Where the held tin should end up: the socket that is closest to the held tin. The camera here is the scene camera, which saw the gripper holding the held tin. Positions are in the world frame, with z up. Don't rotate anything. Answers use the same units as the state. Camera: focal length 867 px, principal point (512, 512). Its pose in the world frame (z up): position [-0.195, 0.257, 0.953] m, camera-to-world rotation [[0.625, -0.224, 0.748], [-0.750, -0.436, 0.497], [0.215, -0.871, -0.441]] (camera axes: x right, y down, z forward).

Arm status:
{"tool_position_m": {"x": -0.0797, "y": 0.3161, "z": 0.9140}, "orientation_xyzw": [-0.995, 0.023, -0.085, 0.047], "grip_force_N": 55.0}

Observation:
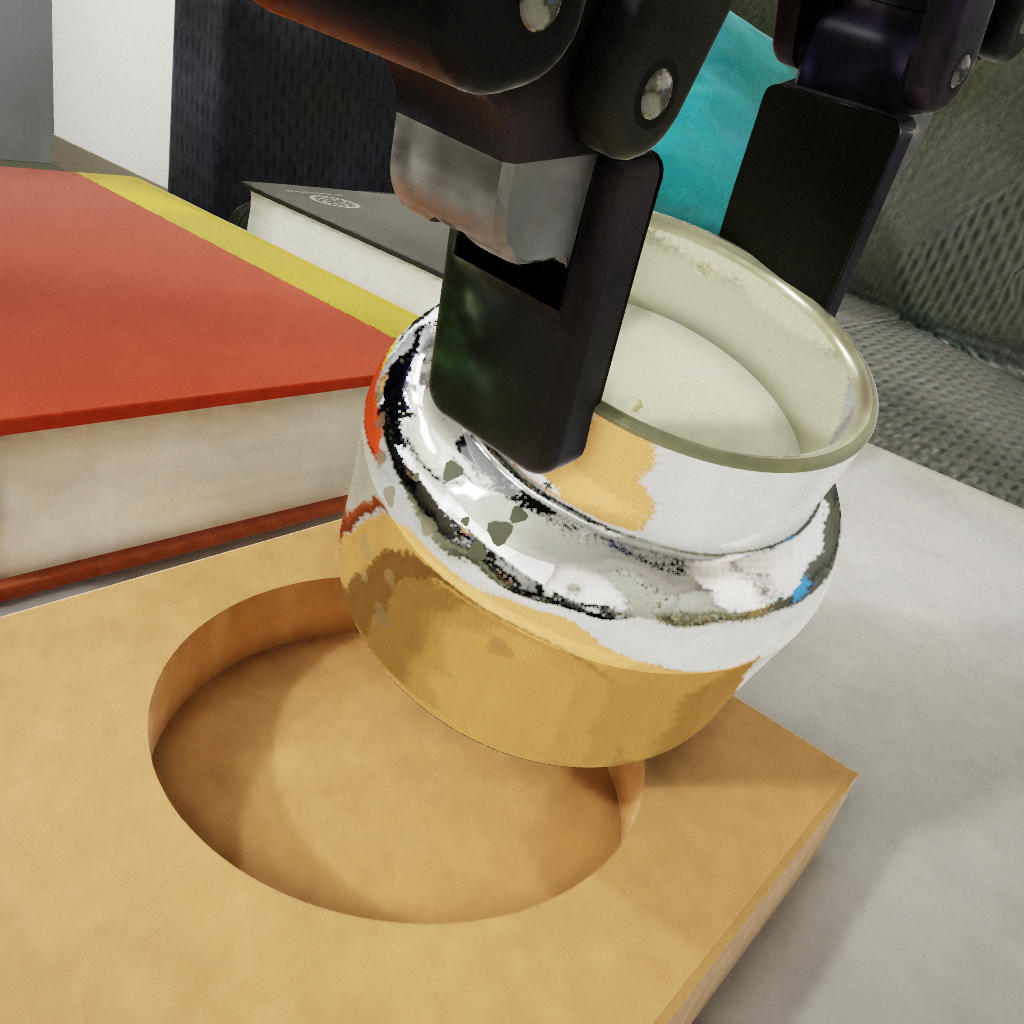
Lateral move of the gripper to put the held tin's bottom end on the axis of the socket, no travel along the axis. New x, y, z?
{"x": -0.1096, "y": 0.3177, "z": 0.9140}
